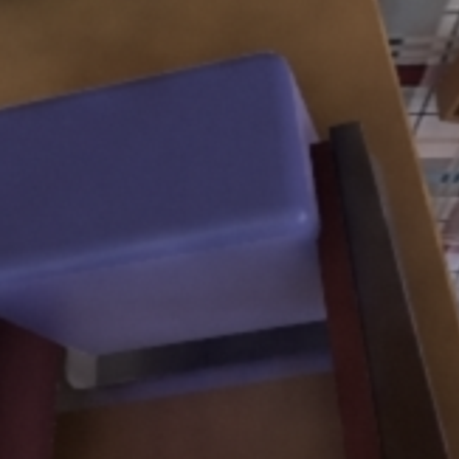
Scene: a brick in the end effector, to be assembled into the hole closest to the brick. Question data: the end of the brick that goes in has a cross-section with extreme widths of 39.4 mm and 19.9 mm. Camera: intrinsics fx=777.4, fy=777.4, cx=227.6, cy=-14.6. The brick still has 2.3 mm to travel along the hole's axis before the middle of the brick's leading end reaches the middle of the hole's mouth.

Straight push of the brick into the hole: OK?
No. Swing the brick's back end 6° up in the image, pivoting on its leading end. Then guide it straight in.
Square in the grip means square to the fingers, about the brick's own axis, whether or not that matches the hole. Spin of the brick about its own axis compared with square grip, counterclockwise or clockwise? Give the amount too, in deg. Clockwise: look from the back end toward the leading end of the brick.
0°
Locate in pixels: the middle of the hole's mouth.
(214, 274)
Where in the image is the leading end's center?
(213, 265)
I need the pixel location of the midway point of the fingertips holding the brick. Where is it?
(171, 215)
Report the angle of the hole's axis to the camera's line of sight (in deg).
26
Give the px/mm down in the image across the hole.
6.9
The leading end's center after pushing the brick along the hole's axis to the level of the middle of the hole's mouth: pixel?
(217, 271)
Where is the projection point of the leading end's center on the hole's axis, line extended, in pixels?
(209, 268)
